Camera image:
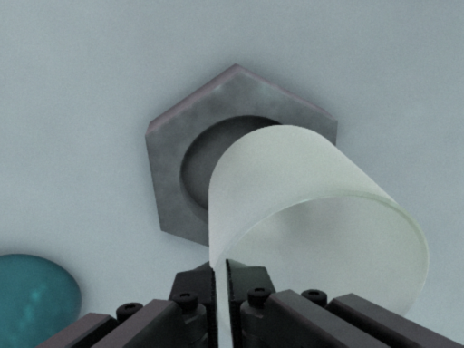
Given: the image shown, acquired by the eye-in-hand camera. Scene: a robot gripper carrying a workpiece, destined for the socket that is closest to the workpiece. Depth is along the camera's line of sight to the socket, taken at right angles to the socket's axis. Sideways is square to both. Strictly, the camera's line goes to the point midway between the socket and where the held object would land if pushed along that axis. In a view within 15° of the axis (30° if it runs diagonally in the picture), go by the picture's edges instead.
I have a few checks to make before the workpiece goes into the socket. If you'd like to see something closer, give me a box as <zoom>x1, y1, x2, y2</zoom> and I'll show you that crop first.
<zoom>120, 70, 390, 340</zoom>
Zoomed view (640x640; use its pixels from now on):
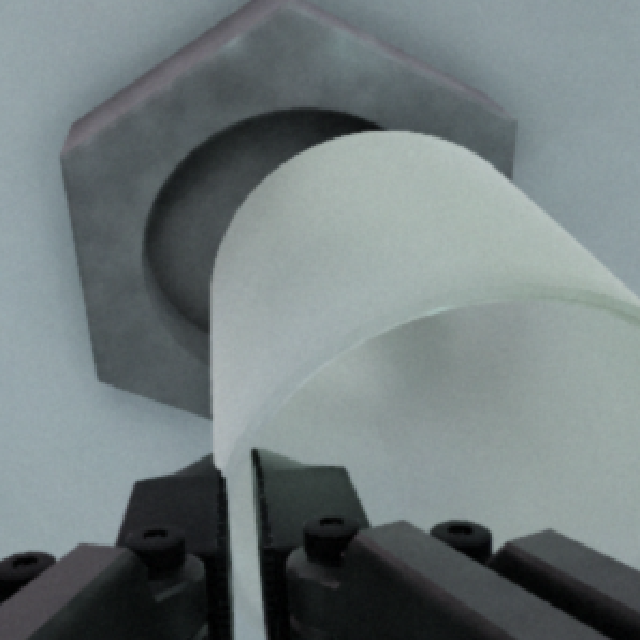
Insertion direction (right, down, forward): [-0.10, -0.44, 0.89]
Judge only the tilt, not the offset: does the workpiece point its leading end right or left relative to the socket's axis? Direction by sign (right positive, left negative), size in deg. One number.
0
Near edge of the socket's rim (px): (242, 119)
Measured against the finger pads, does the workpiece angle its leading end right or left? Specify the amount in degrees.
Left, 2°
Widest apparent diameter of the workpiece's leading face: 318 px
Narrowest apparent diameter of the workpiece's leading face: 271 px
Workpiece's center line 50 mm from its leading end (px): (429, 410)
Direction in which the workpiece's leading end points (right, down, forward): [-0.10, -0.44, 0.89]
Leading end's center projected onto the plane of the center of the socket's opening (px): (356, 245)
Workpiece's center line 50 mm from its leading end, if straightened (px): (431, 410)
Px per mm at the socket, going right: 3.9
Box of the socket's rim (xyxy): [142, 108, 447, 385]
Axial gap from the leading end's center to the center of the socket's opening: 19 mm
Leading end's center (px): (371, 280)
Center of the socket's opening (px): (297, 257)
